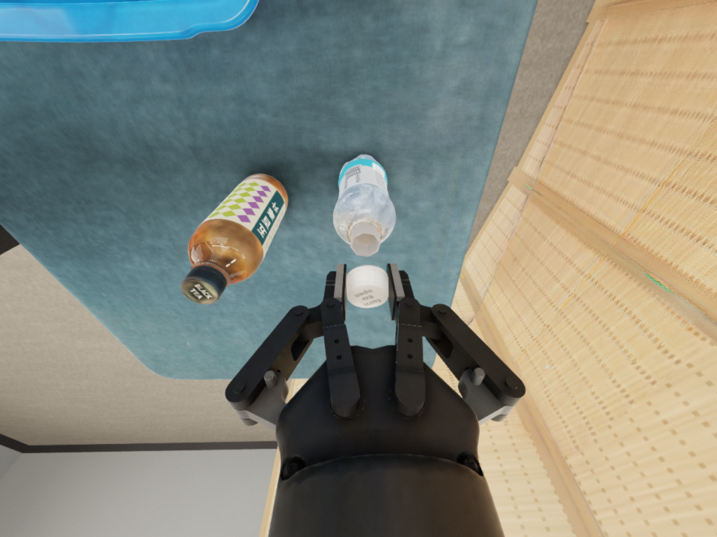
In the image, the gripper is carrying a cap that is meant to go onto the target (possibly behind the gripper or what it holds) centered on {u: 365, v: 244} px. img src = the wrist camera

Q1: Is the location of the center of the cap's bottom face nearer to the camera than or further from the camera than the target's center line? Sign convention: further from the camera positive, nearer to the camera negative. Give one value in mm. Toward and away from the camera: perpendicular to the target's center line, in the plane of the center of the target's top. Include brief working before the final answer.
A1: Leading end at (366, 278), target at (365, 244)
Gap along the axis ≈ 36.4 mm
Pushed straight on, it lands at (365, 250)
Its miss has a component of 5.5 px further from the camera
Scale that way ≈ 0.98 px/mm
Offset = 5.5 / 0.98 = 5.6 mm
Final answer: 5.6

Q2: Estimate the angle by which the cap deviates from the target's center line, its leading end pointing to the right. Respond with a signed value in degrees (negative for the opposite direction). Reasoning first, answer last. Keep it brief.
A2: Leading end at (366, 278)
10 mm back along its center line: (367, 289)
If it were straight, that would be at (367, 288)
The difference has a component of 0.1 px to the right
At about 1.41 px/mm, that's 0.1 / 1.41 = 0.1 mm
Its back end leans asin(0.1 / 10) = 1° that way, so its leading end points to the left
Final answer: -1

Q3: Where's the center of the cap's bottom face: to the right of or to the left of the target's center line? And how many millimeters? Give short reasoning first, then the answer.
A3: Leading end at (366, 278), target at (365, 244)
Gap along the axis ≈ 36.4 mm
Pushed straight on, it lands at (365, 250)
Its miss has a component of 0.2 px to the right
Scale that way ≈ 1.19 px/mm
Offset = 0.2 / 1.19 = 0.2 mm
Final answer: right, 0.2 mm

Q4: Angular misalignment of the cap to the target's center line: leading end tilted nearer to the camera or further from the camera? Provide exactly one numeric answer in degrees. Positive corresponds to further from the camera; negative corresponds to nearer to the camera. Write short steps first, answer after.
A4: If it were straight, the cap would be seen about 41° from end-on
It's seen about 52° from end-on
Its back end leans 52 - 41 = 11° further from the camera, so its leading end points nearer to the camera
Final answer: -11

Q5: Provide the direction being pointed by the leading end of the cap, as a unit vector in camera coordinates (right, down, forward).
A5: [-0.02, -0.76, 0.65]

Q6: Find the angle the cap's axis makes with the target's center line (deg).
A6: 11 deg

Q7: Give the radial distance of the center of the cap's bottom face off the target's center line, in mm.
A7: 5.6 mm
